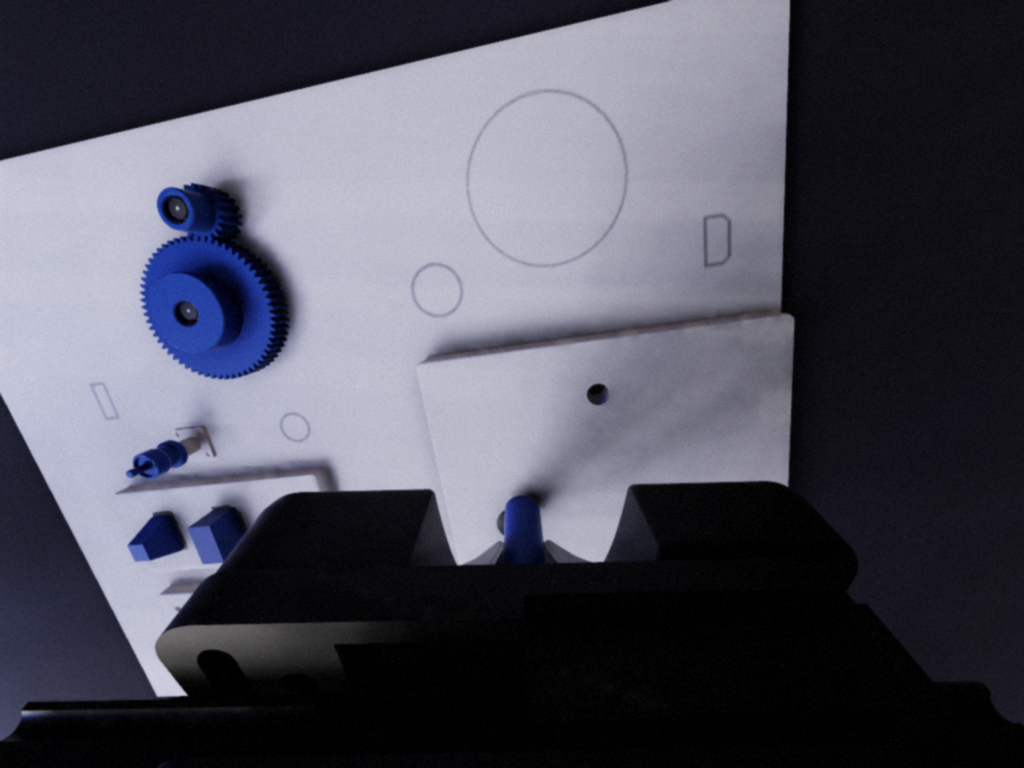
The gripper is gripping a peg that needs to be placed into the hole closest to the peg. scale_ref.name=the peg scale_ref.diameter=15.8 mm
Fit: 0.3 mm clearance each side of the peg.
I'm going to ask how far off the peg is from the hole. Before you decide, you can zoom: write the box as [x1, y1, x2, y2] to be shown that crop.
[450, 430, 600, 580]
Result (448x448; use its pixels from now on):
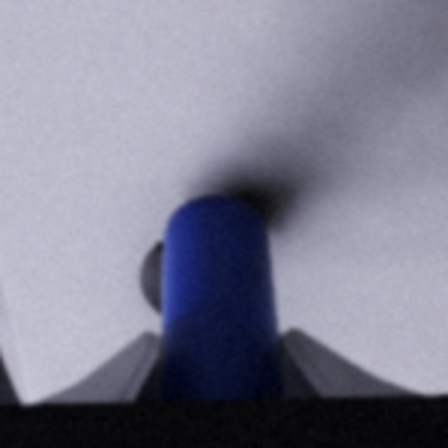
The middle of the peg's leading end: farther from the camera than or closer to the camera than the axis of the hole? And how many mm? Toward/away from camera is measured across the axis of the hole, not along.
closer, 11.1 mm
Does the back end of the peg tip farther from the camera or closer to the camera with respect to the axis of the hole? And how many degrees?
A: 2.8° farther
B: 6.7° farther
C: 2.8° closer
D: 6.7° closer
A
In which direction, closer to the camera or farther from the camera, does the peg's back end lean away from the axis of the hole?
farther
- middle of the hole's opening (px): (193, 281)
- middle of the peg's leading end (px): (215, 236)
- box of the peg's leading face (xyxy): [163, 192, 268, 279]
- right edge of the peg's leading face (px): (268, 241)
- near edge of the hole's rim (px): (199, 234)
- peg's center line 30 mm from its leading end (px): (222, 388)
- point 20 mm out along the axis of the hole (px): (181, 369)
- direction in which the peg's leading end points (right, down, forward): [0.00, -0.33, 0.94]
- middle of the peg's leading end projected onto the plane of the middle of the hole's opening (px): (217, 221)
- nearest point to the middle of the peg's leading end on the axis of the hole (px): (191, 297)
